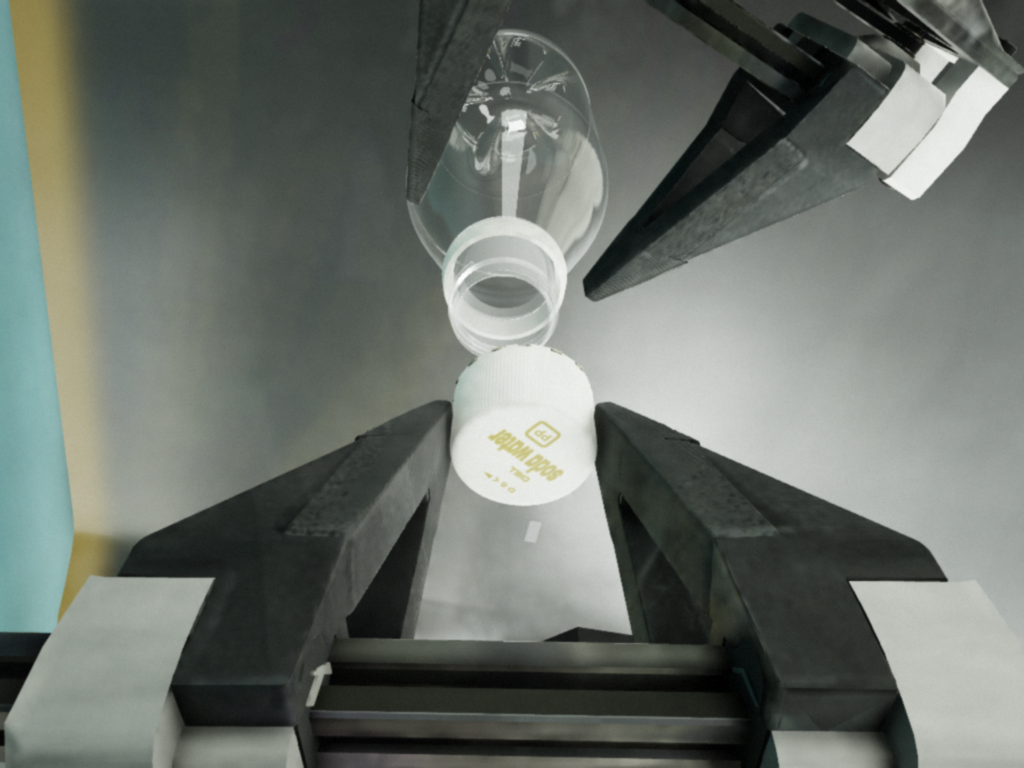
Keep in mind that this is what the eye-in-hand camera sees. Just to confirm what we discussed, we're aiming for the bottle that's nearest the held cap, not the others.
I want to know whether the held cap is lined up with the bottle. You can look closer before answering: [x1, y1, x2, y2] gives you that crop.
[330, 210, 660, 540]
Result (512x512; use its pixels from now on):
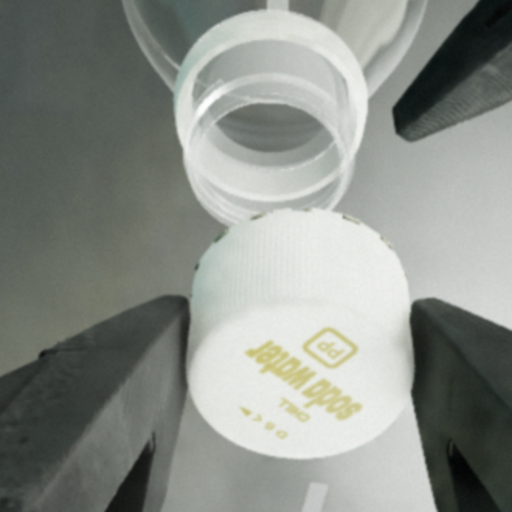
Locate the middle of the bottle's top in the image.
x=268, y=168
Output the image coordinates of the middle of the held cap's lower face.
x=300, y=294
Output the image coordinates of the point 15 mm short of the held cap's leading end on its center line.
x=299, y=367
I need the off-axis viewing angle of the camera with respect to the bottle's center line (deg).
29 degrees
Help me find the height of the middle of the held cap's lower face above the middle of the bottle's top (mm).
20 mm
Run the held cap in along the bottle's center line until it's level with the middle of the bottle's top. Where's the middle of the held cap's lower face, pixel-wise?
x=299, y=220
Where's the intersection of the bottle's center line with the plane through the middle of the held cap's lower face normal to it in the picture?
x=266, y=238
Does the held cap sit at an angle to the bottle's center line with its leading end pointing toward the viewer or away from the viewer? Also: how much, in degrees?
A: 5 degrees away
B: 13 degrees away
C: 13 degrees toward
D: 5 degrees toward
D
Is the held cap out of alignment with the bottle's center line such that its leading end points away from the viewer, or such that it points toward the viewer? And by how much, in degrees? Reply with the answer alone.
Toward, 5 degrees
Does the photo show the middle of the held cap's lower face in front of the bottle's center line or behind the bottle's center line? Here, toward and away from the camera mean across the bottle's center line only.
Behind
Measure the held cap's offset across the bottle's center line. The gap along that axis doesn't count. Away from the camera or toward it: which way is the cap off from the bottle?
away
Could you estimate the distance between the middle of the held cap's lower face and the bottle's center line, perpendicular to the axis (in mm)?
10 mm
